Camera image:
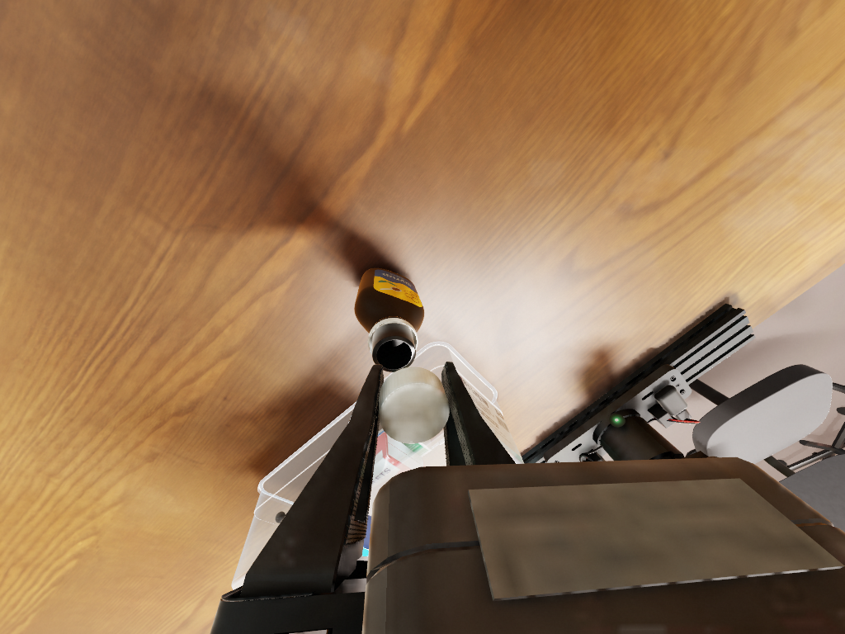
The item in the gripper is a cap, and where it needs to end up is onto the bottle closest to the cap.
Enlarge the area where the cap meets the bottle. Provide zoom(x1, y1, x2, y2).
zoom(310, 300, 460, 450)
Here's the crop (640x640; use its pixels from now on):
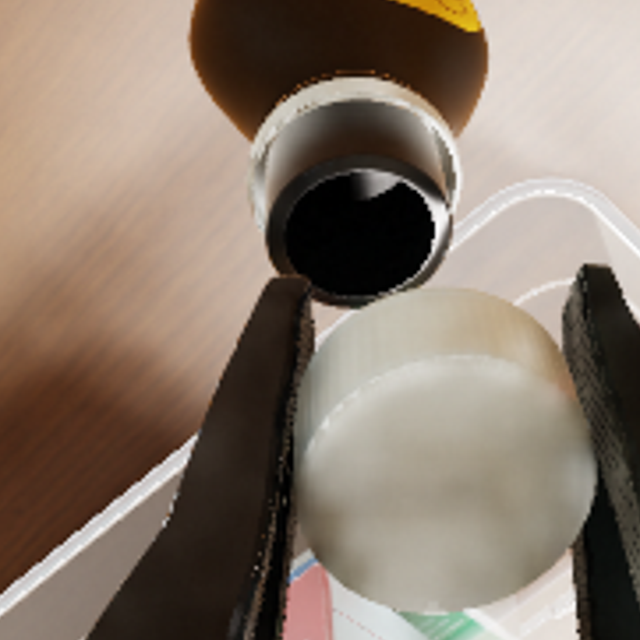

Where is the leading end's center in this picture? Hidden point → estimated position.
x=435, y=413

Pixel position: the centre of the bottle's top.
x=360, y=236

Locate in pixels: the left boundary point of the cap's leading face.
x=294, y=435

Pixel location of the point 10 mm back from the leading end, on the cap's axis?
x=445, y=468

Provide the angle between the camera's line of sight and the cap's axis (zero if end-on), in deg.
32 deg

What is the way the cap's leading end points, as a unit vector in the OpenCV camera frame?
[-0.13, -0.26, 0.96]

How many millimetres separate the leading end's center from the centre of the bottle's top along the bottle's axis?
31 mm

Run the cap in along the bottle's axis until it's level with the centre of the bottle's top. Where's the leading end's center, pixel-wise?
x=409, y=251

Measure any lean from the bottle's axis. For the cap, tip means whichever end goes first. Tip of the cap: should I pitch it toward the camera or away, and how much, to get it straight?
Toward, 11°

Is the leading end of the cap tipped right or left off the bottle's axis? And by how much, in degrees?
0 deg

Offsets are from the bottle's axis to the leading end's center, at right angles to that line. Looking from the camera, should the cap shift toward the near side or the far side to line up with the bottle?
Near side

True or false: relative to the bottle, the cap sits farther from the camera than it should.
True

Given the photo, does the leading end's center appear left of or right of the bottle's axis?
right

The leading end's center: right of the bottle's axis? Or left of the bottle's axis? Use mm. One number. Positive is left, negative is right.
-6

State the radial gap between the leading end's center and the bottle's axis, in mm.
7 mm
